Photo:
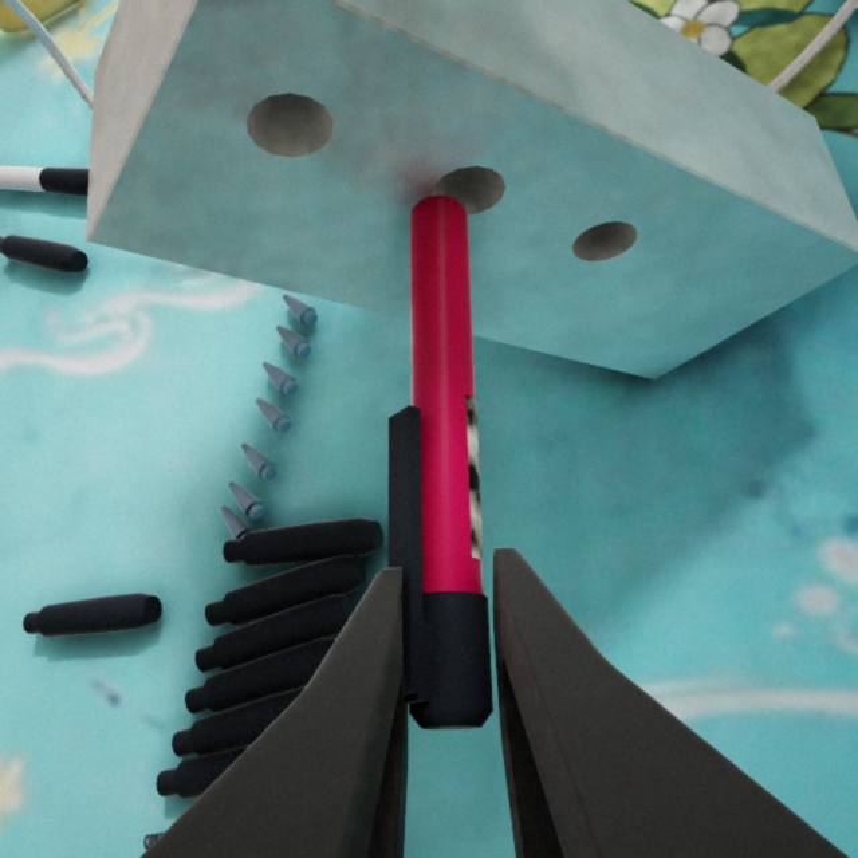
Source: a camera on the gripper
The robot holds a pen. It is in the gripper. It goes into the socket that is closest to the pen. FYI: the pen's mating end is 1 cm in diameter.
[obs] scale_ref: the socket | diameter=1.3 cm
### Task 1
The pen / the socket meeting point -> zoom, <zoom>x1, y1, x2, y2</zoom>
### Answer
<zoom>280, 110, 580, 410</zoom>
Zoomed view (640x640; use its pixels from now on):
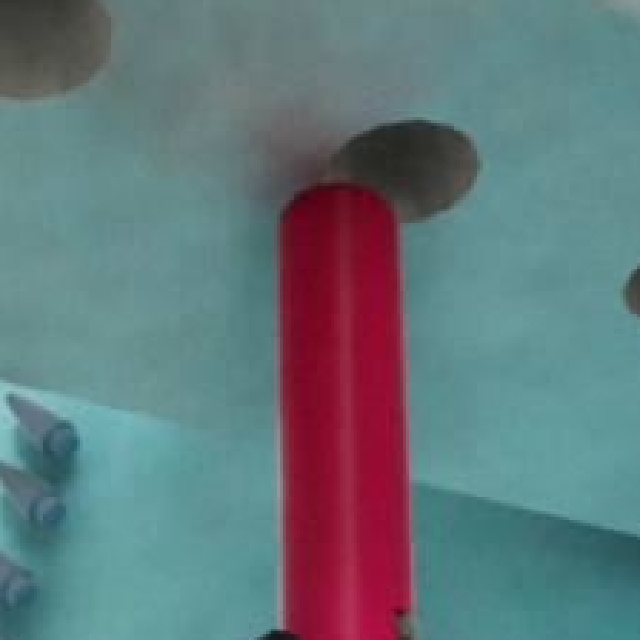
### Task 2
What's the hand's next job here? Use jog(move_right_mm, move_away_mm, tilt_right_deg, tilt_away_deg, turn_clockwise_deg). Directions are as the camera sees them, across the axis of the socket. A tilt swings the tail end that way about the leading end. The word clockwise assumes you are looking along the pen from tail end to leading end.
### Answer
jog(5.7, -1.0, 6, 1, 0)
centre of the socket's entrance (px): (401, 175)
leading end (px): (337, 219)
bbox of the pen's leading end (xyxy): [277, 179, 398, 256]
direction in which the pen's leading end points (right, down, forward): [-0.02, -0.92, 0.40]
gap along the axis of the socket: 2.3 mm
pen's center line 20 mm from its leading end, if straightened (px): (370, 429)
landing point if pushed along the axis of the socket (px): (333, 196)
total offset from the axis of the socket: 5.8 mm
